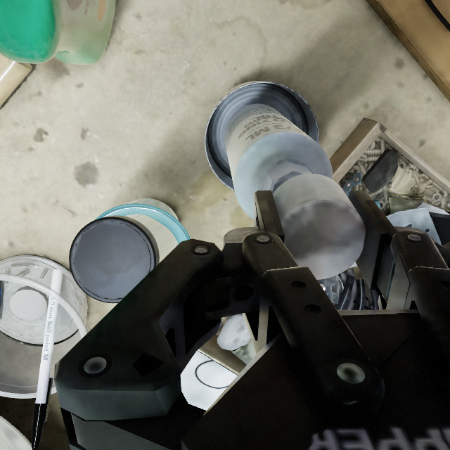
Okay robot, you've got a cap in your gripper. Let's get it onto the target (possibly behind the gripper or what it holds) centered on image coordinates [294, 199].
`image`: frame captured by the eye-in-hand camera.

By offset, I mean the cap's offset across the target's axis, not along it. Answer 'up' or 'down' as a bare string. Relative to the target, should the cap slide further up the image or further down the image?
down
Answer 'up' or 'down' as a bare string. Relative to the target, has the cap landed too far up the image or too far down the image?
up
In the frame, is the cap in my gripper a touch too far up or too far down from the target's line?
up
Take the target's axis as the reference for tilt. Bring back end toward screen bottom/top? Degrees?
Toward screen top, 6°
